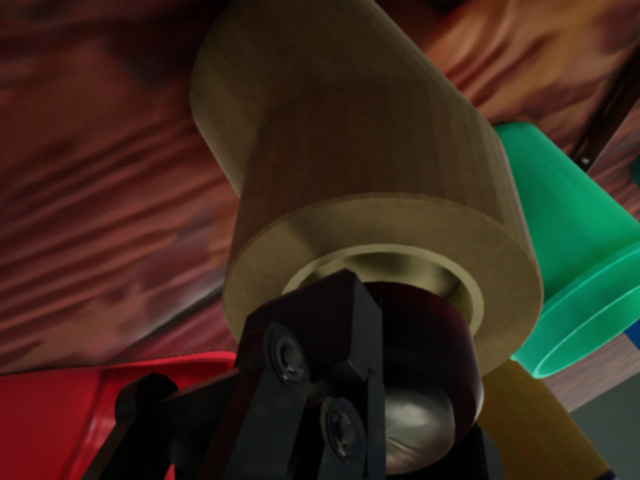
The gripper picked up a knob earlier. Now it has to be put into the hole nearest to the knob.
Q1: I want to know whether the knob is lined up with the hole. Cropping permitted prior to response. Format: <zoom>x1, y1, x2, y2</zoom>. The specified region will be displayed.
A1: <zoom>230, 130, 580, 480</zoom>
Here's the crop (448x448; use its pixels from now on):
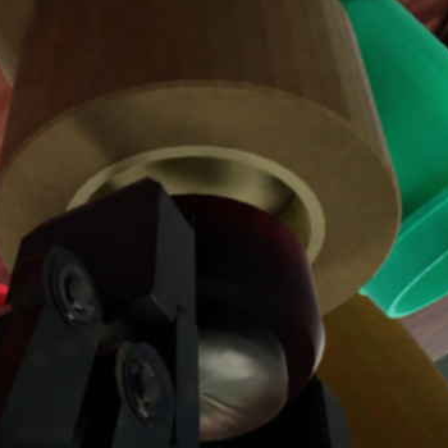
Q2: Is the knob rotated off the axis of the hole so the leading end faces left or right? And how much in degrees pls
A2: 3 deg right
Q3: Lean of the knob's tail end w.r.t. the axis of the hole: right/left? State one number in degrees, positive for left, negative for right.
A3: 3
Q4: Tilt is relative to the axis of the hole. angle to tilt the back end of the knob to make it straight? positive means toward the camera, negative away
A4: -6°
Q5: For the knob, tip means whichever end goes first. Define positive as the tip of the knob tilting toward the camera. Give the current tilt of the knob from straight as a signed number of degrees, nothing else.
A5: -6
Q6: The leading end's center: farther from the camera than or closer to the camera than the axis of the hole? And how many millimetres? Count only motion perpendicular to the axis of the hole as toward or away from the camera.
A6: 0.2 mm farther
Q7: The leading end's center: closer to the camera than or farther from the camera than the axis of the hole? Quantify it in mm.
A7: 0.2 mm farther
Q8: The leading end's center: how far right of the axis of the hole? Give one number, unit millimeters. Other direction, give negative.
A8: 0.3
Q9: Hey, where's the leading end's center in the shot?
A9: (196, 276)
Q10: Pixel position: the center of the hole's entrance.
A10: (192, 238)
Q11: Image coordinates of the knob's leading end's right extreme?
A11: (311, 278)
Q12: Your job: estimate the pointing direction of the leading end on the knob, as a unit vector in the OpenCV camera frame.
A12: [0.10, -0.62, 0.77]
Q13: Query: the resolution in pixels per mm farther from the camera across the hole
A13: 4.7
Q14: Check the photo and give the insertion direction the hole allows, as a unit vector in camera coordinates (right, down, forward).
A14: [0.04, -0.70, 0.72]
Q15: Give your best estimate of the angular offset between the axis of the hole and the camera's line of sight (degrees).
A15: 51
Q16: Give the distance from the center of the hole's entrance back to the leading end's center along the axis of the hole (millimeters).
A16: 6.0
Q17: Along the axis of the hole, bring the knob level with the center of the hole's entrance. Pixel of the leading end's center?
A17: (194, 239)
